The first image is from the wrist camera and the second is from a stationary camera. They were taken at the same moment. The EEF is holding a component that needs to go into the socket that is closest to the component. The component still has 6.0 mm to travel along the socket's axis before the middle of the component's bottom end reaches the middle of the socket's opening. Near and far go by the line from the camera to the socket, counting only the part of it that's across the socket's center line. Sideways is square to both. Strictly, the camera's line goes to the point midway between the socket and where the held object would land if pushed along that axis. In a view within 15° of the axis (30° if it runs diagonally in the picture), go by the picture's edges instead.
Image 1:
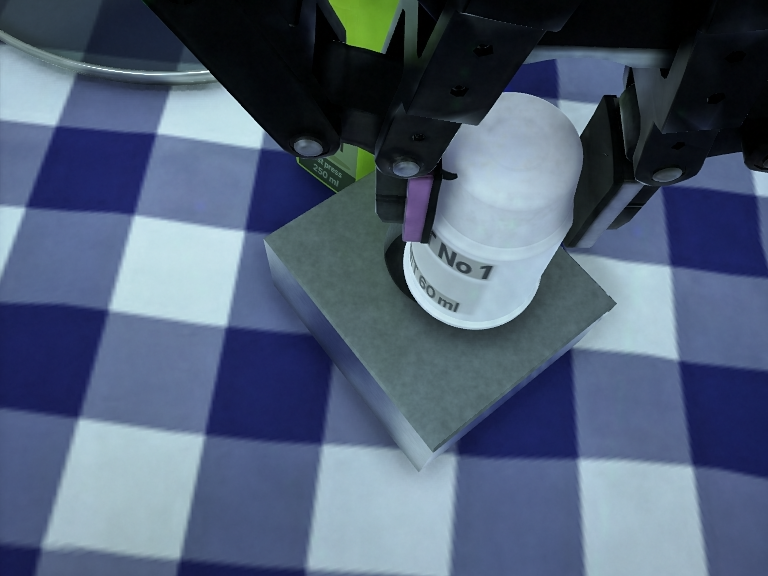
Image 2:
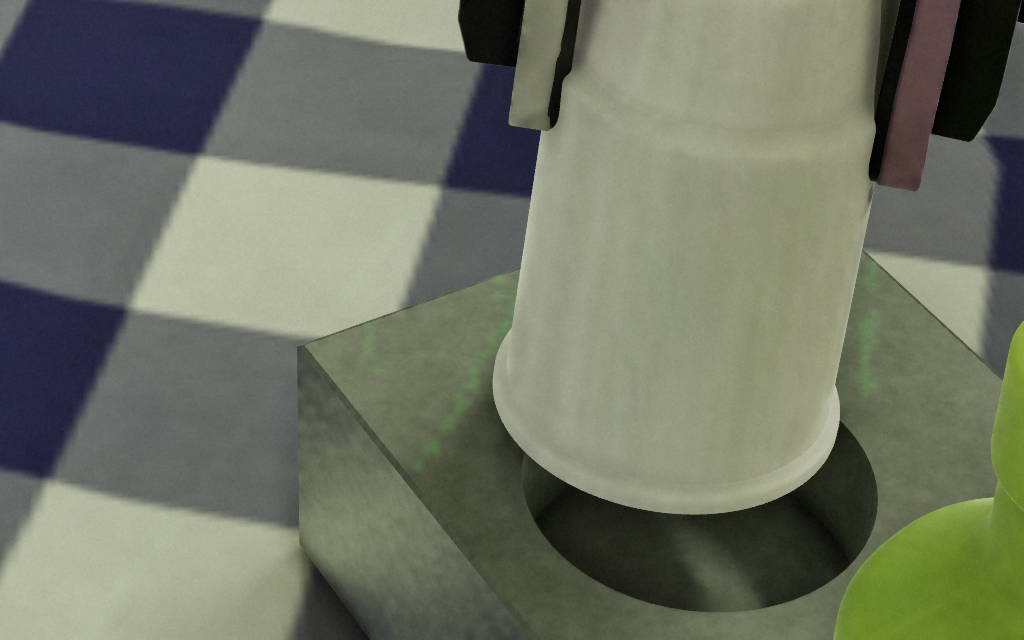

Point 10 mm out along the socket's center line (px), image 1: (455, 237)
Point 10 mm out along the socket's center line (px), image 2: (707, 422)
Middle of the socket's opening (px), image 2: (699, 480)
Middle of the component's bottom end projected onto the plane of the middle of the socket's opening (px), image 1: (468, 272)
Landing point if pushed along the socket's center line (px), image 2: (660, 434)
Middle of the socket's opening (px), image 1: (450, 251)
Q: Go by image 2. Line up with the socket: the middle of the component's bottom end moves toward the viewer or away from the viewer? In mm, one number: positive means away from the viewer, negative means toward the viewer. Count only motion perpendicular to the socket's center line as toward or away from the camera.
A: -8
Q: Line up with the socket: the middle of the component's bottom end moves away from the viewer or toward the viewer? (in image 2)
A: Toward
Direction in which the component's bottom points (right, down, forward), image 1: [-0.02, 0.35, 0.94]
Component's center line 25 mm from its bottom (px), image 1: (484, 230)
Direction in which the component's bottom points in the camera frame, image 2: [-0.10, 0.79, 0.60]
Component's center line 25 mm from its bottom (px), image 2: (692, 241)
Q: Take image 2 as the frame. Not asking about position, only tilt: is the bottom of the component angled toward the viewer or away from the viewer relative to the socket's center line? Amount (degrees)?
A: Toward, 4.0°
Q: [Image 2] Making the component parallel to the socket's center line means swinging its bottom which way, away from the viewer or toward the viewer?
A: Away
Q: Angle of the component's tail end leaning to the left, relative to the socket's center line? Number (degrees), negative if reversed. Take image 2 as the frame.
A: -2.5
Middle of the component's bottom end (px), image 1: (471, 264)
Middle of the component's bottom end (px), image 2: (664, 400)
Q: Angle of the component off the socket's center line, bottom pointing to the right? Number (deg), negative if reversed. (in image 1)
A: 1.0
